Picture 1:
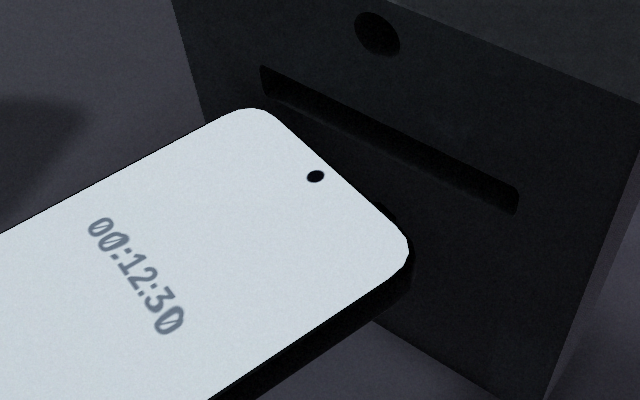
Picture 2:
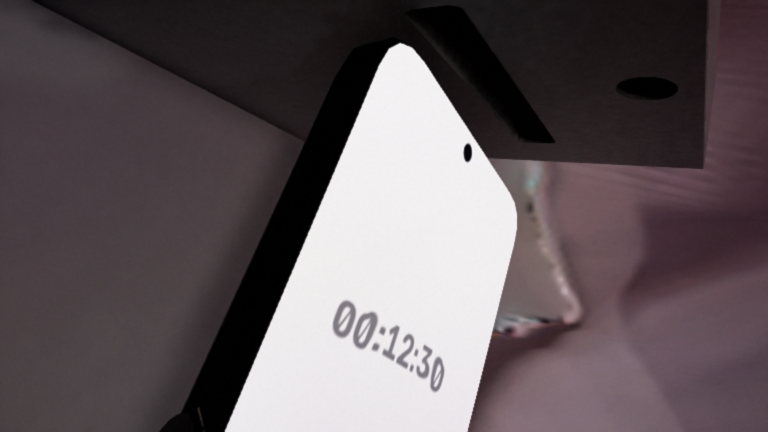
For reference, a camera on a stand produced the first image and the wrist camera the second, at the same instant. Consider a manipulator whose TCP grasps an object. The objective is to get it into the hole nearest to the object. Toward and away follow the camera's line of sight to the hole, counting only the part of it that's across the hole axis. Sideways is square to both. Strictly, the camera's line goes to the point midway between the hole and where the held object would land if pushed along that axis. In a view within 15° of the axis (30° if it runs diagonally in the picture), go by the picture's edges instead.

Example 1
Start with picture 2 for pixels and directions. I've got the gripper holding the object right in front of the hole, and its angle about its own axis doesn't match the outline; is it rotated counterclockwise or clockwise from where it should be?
It's rotated 6° counterclockwise from where it should be.

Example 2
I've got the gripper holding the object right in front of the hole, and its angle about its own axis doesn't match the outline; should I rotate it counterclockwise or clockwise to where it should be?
Rotate it 6° clockwise.

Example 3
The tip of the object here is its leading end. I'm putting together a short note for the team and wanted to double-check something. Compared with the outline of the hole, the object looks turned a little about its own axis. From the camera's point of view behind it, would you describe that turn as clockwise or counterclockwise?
Counterclockwise

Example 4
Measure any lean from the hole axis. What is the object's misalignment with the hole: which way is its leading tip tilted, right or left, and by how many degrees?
Right, 6 degrees

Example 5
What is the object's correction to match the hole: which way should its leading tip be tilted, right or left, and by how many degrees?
Left, 6 degrees

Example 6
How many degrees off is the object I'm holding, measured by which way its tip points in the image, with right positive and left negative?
6°

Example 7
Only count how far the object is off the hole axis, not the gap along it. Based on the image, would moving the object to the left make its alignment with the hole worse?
Yes

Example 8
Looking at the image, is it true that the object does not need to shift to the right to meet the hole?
No

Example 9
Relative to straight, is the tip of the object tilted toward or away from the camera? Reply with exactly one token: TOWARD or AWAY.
AWAY

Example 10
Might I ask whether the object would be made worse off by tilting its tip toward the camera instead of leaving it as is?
No

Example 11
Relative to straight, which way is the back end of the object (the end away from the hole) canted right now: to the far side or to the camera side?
Camera side

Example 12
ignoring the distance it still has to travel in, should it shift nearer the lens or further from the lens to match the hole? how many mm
further from the lens, 1 mm

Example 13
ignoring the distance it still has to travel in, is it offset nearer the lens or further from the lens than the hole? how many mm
nearer the lens, 1 mm
